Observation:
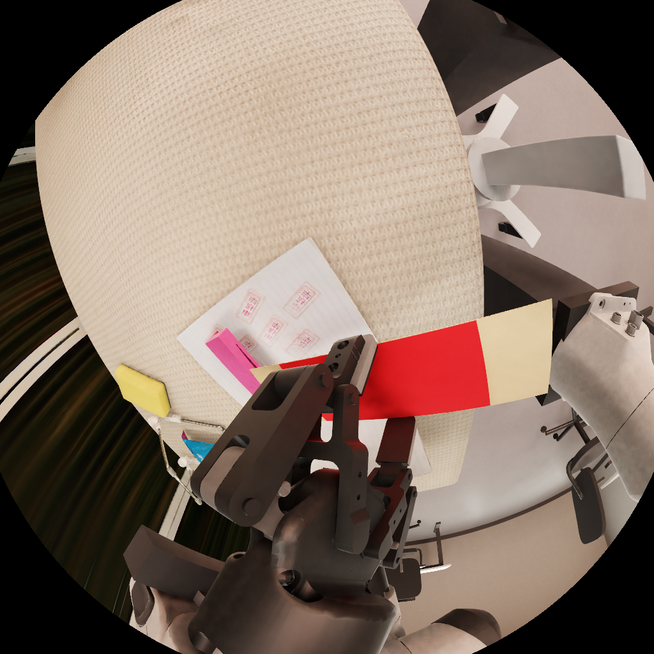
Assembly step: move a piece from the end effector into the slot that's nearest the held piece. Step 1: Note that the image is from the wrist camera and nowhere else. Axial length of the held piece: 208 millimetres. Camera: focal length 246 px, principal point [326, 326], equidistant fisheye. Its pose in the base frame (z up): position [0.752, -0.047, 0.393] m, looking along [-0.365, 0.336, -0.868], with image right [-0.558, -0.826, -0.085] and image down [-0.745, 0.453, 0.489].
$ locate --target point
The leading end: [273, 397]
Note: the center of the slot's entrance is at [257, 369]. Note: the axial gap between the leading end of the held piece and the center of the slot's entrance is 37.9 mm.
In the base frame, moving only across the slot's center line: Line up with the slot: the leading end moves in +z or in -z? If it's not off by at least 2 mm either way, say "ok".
-z
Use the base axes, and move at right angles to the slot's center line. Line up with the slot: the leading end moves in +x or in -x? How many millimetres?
+x, 13 mm
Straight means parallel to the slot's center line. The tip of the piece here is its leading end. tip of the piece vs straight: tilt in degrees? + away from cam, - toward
-6°
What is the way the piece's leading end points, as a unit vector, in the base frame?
[0.08, 0.95, -0.29]
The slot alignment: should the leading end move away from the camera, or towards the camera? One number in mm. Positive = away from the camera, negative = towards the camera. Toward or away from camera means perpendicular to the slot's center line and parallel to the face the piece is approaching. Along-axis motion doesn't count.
13
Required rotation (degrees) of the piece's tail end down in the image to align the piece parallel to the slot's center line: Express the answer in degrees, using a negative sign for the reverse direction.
-1
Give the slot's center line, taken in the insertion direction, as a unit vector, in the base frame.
[0.00, 0.93, -0.36]
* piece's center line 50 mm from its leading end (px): [318, 394]
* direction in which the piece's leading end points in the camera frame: [-0.80, 0.23, 0.55]
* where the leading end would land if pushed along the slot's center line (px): [251, 398]
